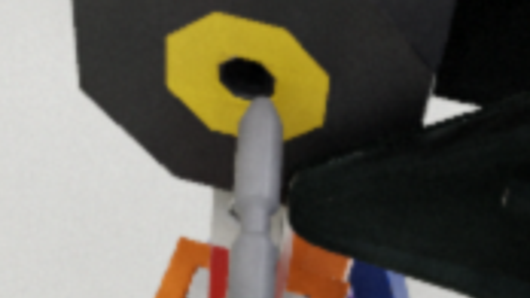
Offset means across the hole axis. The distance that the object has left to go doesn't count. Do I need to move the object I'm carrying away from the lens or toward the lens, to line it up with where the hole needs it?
I need to move it toward the lens.
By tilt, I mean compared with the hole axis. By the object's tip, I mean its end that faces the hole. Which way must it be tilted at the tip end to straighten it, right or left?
right
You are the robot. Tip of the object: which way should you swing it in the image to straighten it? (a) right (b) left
a
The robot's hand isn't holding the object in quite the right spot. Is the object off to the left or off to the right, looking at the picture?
It's off to the right.
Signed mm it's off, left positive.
-3 mm
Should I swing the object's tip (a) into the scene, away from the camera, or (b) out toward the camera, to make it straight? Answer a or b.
a
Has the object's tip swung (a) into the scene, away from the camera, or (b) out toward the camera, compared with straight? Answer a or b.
b
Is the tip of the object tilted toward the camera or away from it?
toward
